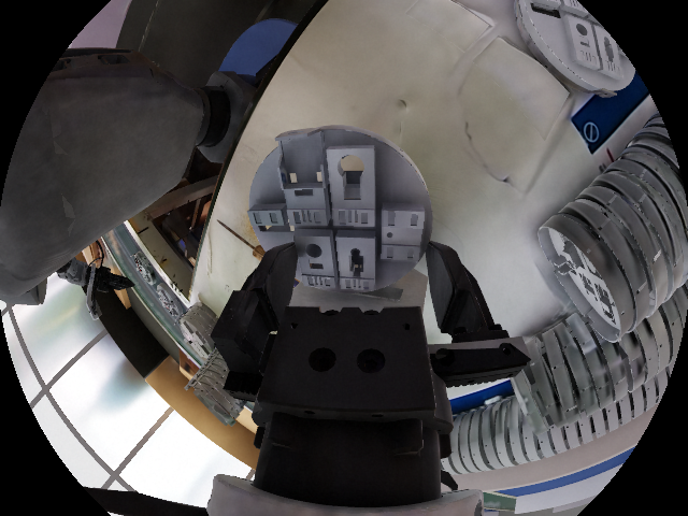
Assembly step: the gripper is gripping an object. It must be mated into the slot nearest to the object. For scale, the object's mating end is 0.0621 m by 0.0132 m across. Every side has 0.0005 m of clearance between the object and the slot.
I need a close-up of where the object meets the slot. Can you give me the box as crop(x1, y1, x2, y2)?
crop(200, 100, 450, 350)
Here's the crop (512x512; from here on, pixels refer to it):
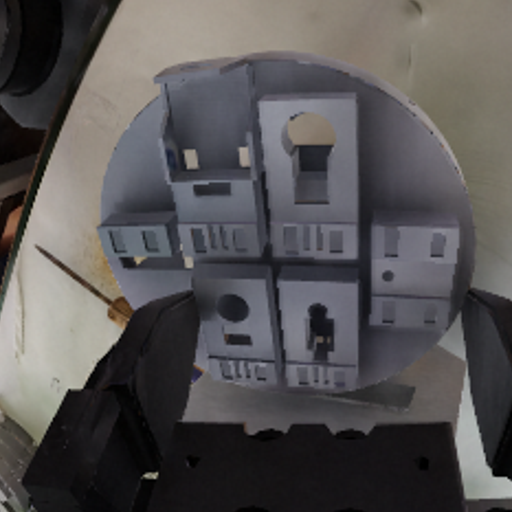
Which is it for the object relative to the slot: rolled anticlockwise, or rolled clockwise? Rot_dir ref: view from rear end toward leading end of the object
Anticlockwise
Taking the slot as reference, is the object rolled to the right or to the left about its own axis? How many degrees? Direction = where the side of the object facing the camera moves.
11° right
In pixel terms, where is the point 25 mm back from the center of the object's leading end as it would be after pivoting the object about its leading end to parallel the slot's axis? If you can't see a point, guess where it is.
(287, 318)
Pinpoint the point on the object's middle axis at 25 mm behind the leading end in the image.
(288, 325)
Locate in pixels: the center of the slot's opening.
(324, 385)
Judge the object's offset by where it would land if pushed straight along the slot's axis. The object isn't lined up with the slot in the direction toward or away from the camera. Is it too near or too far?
Too near
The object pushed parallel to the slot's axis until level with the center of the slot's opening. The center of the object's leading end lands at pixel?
(295, 392)
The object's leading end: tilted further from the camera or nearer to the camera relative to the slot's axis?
Further
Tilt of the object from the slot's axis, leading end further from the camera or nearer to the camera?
Further
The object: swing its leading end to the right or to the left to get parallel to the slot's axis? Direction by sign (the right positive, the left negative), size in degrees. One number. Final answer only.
+1
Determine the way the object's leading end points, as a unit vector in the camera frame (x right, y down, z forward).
[0.07, 0.79, 0.62]
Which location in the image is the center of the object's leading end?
(294, 382)
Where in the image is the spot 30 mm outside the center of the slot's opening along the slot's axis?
(319, 310)
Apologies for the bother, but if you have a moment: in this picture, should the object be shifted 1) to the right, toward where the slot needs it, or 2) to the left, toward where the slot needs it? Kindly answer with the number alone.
1
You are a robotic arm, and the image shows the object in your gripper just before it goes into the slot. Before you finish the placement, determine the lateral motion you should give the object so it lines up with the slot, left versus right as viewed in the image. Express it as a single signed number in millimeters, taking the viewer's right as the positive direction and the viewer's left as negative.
+10.3 mm
